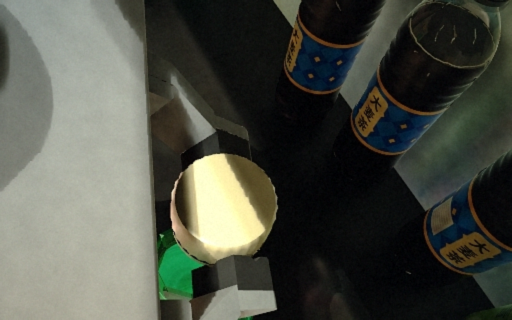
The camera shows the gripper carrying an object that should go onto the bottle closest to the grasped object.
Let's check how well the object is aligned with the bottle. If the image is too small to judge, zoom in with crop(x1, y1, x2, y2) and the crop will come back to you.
crop(80, 60, 340, 320)
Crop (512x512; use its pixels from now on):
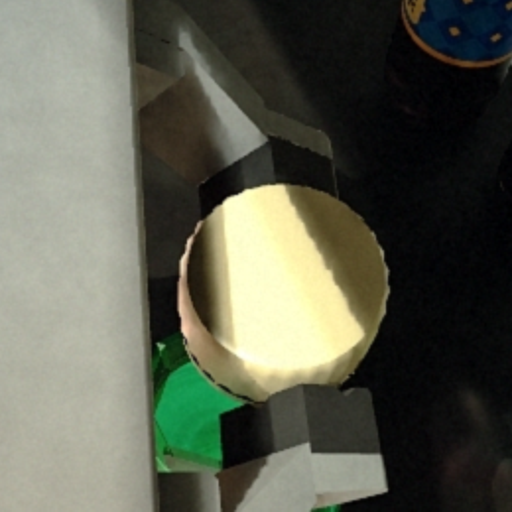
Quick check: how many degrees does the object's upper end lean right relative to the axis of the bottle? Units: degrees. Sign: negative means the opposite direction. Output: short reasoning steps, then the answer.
Bottom at x=276, y=315
10 mm back along its center line: x=282, y=292
If it were straight, that would be at x=280, y=293
The difference has a component of 2.6 px right
At about 6.68 px/mm, that's 2.6 / 6.68 = 0.4 mm
Its upper end leans asin(0.4 / 10) = 2° that way, so its bottom points left
So: 2
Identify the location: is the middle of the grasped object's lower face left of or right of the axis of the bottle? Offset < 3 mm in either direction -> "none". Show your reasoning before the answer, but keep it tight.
Bottom at x=276, y=315, bottle at x=215, y=389
Gap along the axis ≈ 9.8 mm
Pushed straight on, it lands at x=274, y=333
Its miss has a component of 55.6 px right
Scale that way ≈ 5.98 px/mm
Offset = 55.6 / 5.98 = 9.3 mm
So: right
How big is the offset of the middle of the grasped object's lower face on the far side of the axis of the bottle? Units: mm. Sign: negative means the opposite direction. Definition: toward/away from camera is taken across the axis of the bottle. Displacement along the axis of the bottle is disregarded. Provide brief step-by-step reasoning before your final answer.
Bottom at x=276, y=315, bottle at x=215, y=389
Gap along the axis ≈ 9.8 mm
Pushed straight on, it lands at x=274, y=333
Its miss has a component of 57.2 px farther from the camera
Scale that way ≈ 5.84 px/mm
Offset = 57.2 / 5.84 = 9.8 mm
So: 9.8
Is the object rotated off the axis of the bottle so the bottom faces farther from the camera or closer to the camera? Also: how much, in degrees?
closer, 1°
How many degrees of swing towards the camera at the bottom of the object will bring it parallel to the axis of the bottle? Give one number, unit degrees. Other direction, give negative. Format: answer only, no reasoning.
-1
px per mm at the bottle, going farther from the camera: 6.1
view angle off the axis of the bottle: 14°
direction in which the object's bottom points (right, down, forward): [-0.16, 0.47, 0.87]
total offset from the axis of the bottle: 13.5 mm
